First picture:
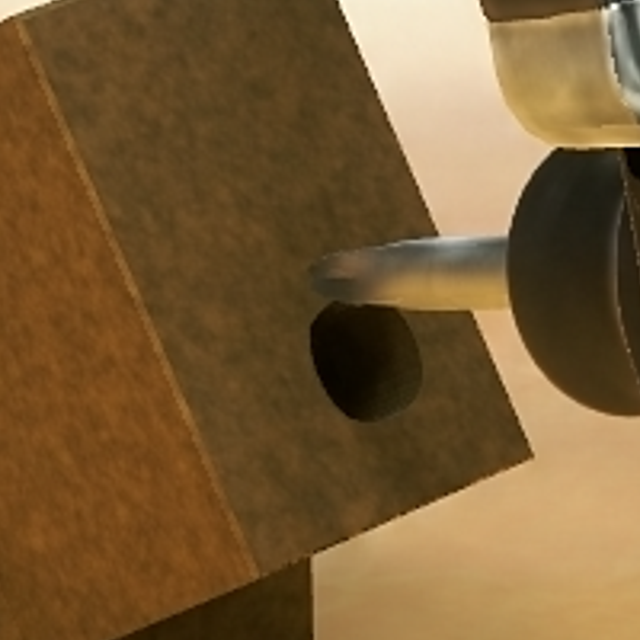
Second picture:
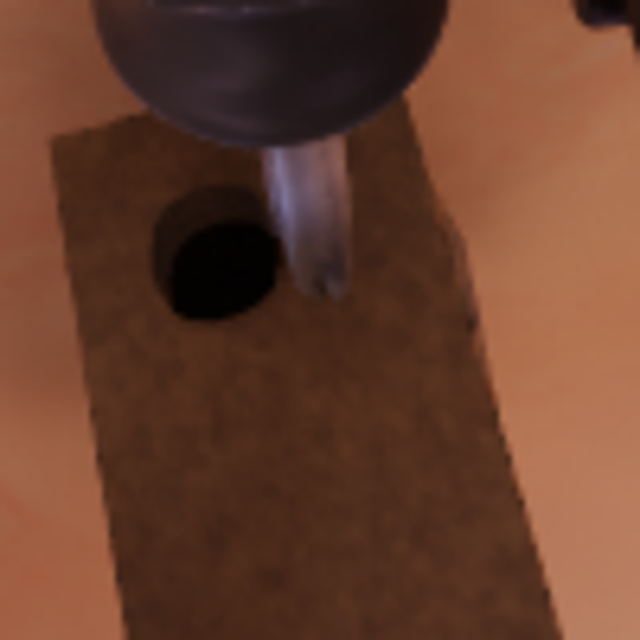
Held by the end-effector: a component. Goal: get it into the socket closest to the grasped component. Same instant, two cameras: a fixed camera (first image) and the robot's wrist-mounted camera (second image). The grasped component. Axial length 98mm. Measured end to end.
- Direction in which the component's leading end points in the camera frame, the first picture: [-0.63, 0.04, 0.78]
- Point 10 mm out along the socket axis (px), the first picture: x=428, y=328
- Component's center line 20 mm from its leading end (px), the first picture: x=461, y=273
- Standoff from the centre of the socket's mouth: 10.4 mm
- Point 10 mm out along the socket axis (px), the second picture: x=202, y=222
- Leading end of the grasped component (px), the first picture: x=319, y=276
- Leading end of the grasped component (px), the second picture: x=328, y=286
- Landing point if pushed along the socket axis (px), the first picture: x=254, y=307
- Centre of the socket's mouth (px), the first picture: x=365, y=357

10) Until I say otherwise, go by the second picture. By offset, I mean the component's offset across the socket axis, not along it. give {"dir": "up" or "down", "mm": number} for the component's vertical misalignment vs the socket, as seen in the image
{"dir": "down", "mm": 5.4}

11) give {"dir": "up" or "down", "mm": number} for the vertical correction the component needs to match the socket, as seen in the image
{"dir": "up", "mm": 5.4}

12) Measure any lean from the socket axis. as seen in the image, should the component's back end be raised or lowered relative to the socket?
it should be lowered.

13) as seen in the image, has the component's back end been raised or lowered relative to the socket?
it's been raised.
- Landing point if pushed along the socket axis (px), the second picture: x=335, y=314
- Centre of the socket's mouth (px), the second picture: x=215, y=251
